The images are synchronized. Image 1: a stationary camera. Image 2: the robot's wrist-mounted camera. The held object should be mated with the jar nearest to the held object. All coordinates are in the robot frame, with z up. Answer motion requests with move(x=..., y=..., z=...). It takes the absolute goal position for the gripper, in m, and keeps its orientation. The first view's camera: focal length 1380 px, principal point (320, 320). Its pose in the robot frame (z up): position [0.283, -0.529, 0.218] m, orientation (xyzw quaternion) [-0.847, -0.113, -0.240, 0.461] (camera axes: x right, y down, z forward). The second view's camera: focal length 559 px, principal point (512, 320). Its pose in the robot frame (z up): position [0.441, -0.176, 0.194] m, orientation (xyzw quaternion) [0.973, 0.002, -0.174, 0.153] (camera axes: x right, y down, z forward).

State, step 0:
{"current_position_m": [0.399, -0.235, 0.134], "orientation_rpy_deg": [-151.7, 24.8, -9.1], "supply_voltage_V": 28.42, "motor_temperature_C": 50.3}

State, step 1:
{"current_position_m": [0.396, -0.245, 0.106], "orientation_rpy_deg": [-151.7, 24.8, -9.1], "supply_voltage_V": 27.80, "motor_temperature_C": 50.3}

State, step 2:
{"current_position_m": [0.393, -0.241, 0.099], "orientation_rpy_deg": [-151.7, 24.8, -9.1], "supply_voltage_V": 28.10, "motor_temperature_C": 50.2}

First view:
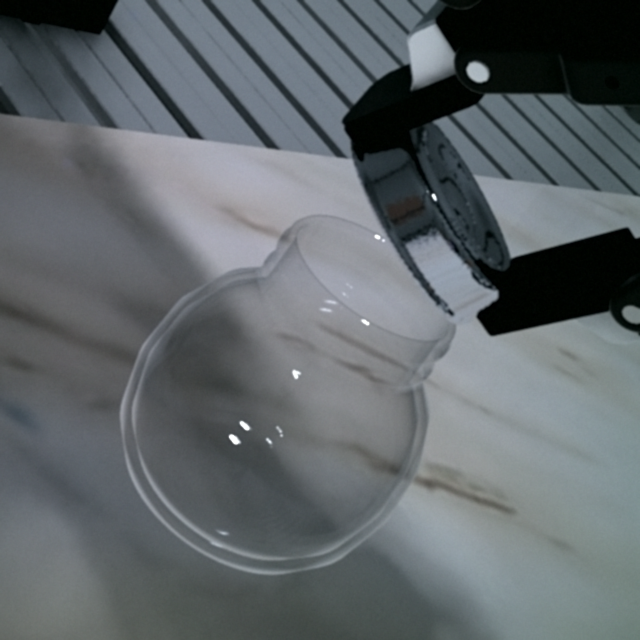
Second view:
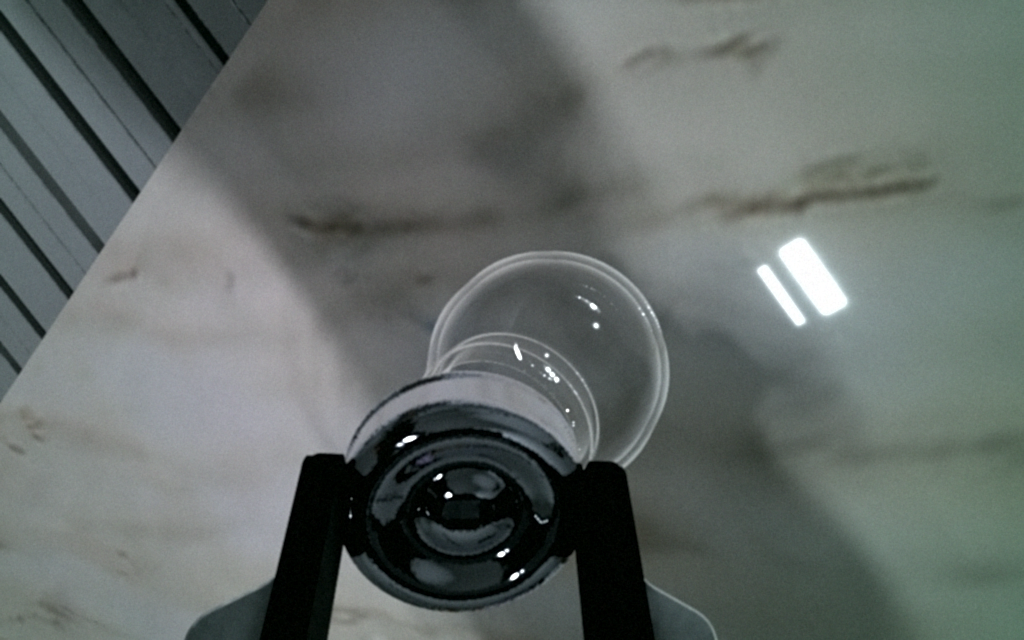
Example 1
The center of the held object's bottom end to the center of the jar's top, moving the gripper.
move(x=0.393, y=-0.241, z=0.083)
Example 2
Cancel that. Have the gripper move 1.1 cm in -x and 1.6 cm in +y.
move(x=0.382, y=-0.225, z=0.099)
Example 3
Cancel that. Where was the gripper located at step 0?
[0.399, -0.235, 0.134]
